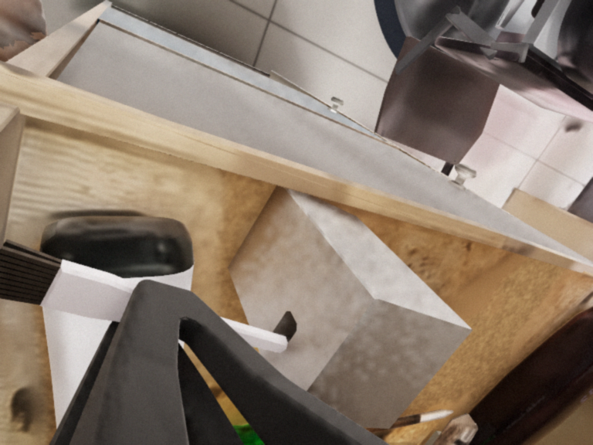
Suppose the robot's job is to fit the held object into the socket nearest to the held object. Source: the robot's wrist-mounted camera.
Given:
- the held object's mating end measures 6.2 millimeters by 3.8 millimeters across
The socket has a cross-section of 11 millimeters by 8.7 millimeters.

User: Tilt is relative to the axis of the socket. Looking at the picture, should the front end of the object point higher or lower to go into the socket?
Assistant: higher
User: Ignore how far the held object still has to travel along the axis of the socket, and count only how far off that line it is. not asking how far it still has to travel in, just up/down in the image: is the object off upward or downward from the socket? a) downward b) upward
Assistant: a
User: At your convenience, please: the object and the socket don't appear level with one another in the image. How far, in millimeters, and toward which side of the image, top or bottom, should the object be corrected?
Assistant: Toward the top, 4 mm
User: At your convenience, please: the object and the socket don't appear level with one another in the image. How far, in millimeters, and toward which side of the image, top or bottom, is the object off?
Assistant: Toward the bottom, 4 mm
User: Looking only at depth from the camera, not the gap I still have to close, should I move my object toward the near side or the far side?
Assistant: Toward the far side.
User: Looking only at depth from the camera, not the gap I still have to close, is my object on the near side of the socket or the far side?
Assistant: It's on the near side.
